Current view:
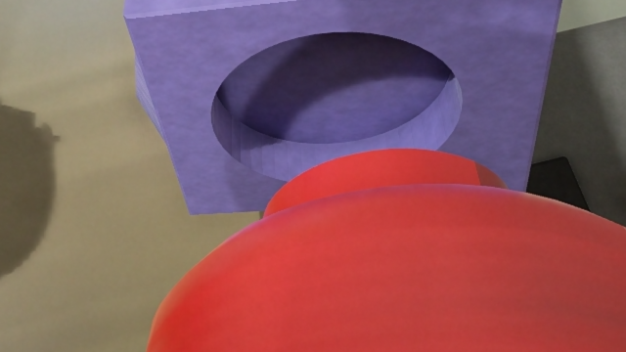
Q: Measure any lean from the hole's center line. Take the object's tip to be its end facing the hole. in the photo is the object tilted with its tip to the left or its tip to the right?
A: left

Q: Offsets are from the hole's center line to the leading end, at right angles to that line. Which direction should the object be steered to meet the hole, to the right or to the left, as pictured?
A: It should be steered to the left.

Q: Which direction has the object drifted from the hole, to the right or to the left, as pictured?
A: It has drifted to the right.

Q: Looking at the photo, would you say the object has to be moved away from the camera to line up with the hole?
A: No

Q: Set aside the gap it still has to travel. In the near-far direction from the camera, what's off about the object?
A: It's too far from the camera.

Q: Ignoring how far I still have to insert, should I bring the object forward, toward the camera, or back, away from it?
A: I should bring it forward.

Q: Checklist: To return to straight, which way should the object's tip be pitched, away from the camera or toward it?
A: The tip should be pitched 2.1° toward the camera.

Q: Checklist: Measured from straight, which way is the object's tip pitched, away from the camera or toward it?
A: The tip is pitched 2.1° away from the camera.

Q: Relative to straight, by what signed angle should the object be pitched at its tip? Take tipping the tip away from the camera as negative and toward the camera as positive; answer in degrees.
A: +2.1°
